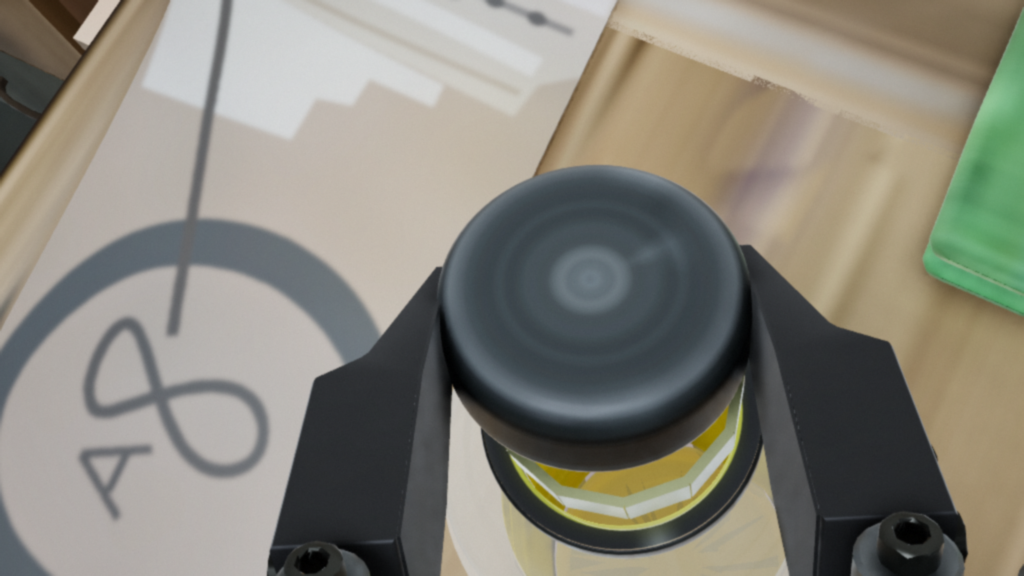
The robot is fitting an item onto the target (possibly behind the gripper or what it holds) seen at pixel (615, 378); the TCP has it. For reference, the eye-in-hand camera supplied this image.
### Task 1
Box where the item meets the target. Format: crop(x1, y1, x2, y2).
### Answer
crop(360, 66, 870, 576)
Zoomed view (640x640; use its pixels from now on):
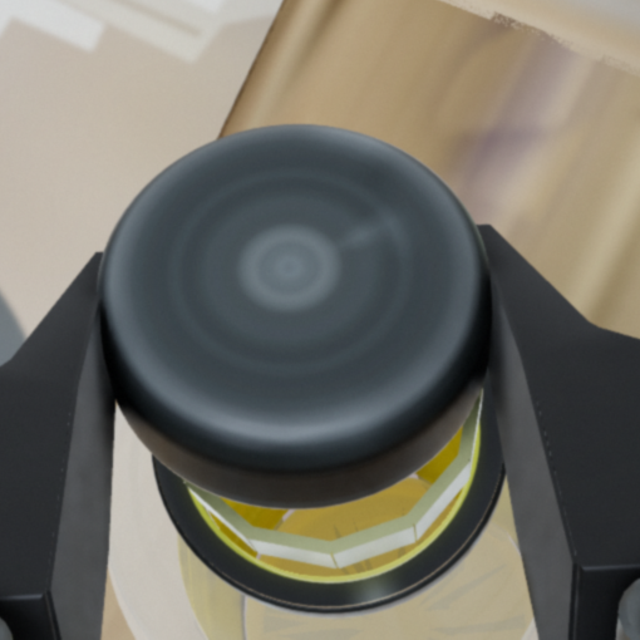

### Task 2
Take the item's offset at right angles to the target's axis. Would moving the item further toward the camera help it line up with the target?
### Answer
Yes

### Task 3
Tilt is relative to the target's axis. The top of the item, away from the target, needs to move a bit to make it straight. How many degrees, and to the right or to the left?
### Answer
6° to the left

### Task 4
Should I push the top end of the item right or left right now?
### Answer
Left

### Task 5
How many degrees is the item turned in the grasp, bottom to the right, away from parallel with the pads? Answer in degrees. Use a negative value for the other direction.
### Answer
0

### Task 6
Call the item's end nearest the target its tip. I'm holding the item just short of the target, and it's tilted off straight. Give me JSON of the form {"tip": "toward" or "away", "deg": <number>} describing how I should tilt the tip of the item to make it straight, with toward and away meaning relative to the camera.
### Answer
{"tip": "away", "deg": 11}

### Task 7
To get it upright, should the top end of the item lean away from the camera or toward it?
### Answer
toward

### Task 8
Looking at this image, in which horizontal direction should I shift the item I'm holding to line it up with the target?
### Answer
To the right.

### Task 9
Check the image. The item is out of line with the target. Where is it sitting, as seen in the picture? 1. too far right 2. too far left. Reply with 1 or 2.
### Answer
2

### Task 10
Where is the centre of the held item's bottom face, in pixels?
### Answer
[295, 333]

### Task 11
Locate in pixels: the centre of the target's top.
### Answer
[320, 392]

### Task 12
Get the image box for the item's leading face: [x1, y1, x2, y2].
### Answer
[107, 176, 490, 512]

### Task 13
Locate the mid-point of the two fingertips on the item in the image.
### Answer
[292, 254]

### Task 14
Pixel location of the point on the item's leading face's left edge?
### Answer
[109, 380]

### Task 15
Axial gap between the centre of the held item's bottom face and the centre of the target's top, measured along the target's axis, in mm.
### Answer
5 mm

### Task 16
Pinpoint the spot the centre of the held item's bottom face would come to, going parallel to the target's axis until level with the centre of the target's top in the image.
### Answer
[300, 347]
